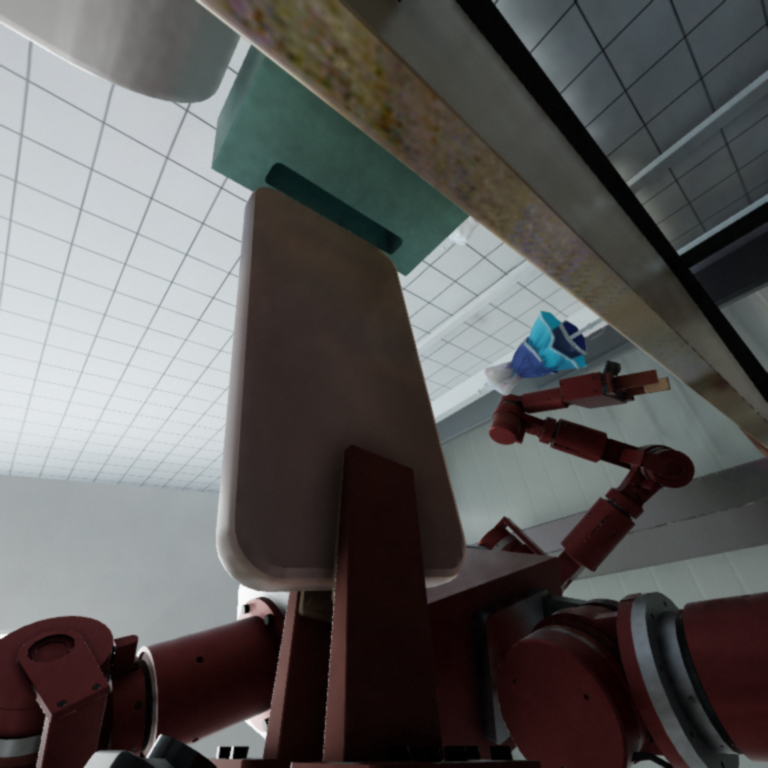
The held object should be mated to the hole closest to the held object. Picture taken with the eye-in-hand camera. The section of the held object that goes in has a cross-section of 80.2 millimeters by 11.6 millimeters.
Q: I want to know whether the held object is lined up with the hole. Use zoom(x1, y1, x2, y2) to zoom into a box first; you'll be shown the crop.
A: zoom(70, 110, 500, 540)
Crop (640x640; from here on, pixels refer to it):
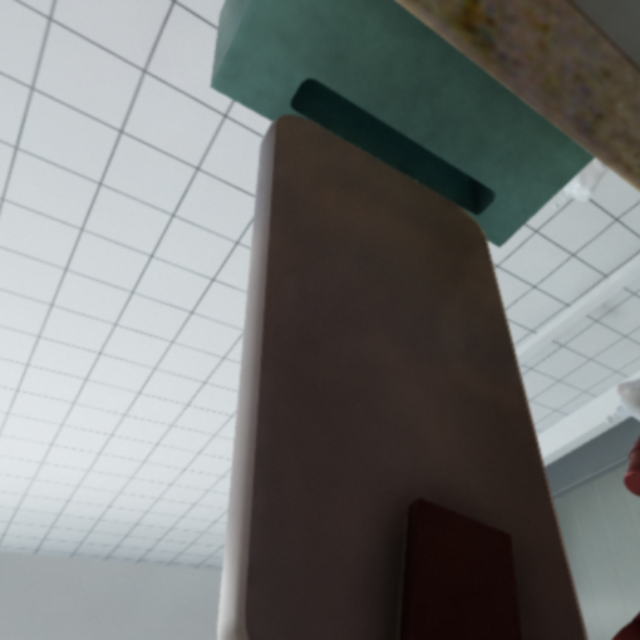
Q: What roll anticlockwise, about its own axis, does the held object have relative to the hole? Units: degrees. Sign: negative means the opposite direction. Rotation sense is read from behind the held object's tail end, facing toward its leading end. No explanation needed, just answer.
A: 1
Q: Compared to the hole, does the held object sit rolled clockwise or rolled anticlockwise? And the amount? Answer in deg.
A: anticlockwise, 1°
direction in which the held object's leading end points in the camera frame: [-0.15, -0.81, 0.57]
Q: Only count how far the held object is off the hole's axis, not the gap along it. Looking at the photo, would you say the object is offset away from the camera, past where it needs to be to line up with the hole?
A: No
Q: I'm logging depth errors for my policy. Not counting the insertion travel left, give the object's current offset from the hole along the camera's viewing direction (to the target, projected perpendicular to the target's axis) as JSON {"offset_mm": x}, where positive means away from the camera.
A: {"offset_mm": -2.9}
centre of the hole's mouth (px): [403, 154]
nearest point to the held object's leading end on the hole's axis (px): [407, 181]
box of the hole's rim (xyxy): [287, 74, 499, 216]
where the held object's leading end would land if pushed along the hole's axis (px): [379, 150]
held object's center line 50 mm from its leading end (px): [393, 278]
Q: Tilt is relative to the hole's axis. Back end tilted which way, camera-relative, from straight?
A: Toward the camera.
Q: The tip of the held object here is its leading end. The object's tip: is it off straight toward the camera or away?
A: Away, by 4°.
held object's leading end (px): [381, 176]
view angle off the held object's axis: 34°
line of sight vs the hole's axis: 36°
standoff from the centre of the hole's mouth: 14.2 mm
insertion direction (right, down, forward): [-0.14, -0.85, 0.51]
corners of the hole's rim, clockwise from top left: [306, 74], [499, 194], [478, 216], [287, 106]
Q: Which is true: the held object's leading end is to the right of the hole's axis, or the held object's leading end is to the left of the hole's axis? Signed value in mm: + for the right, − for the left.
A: -8.4
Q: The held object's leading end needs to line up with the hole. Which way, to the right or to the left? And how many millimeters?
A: right, 8.4 mm
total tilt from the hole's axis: 4°
